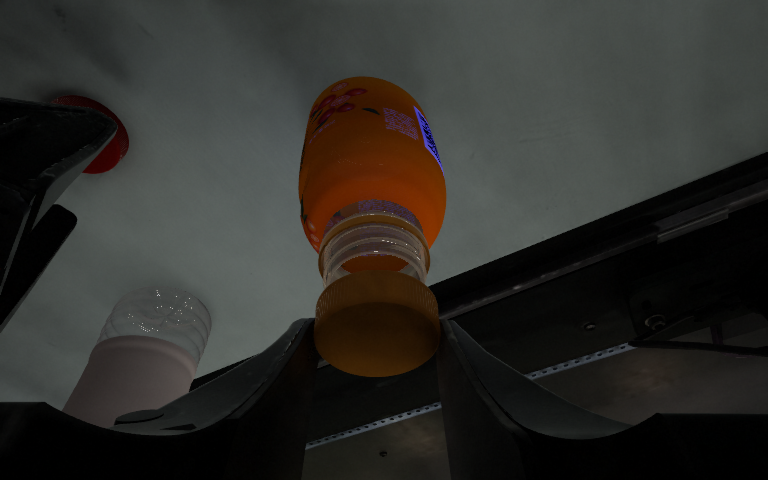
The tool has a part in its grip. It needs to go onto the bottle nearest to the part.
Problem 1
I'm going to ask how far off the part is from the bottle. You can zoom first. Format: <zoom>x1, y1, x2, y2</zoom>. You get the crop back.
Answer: <zoom>270, 230, 440, 400</zoom>
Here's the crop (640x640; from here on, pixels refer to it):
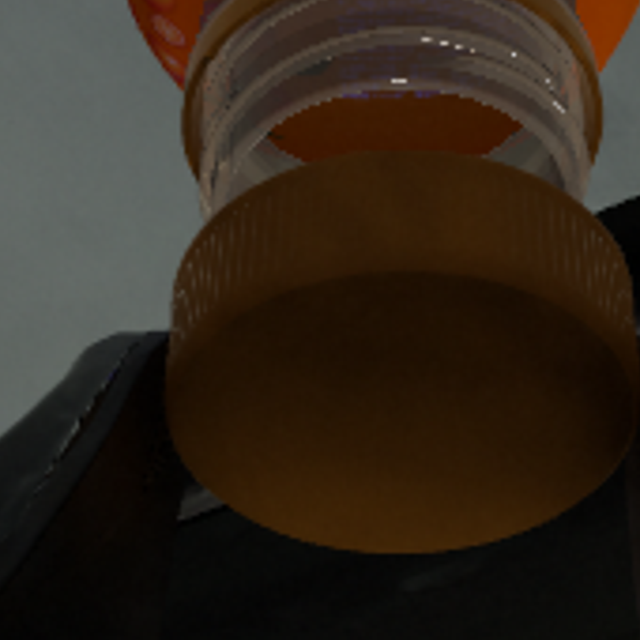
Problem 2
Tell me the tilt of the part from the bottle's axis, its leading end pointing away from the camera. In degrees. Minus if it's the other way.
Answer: 0
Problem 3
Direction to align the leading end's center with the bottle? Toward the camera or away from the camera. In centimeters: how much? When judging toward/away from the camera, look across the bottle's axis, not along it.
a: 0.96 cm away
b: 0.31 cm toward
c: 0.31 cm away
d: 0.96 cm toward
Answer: b
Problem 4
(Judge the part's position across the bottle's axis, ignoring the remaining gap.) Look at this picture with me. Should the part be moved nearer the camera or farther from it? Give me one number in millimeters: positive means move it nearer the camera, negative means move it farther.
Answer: +3.1 mm
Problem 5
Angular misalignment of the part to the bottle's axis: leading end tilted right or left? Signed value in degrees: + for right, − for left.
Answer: +1
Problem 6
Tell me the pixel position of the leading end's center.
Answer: (402, 312)
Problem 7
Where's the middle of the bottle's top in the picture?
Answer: (396, 218)
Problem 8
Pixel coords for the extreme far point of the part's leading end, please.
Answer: (407, 450)
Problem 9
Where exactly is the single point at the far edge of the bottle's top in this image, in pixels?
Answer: (401, 338)
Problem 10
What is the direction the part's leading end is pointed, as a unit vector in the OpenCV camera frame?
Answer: [-0.02, -0.65, 0.76]
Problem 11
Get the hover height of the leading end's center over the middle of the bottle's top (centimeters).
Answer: 0.83 cm
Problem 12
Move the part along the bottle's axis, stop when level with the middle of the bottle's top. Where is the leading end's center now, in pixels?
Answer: (400, 241)
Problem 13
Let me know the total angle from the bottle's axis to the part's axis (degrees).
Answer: 1°
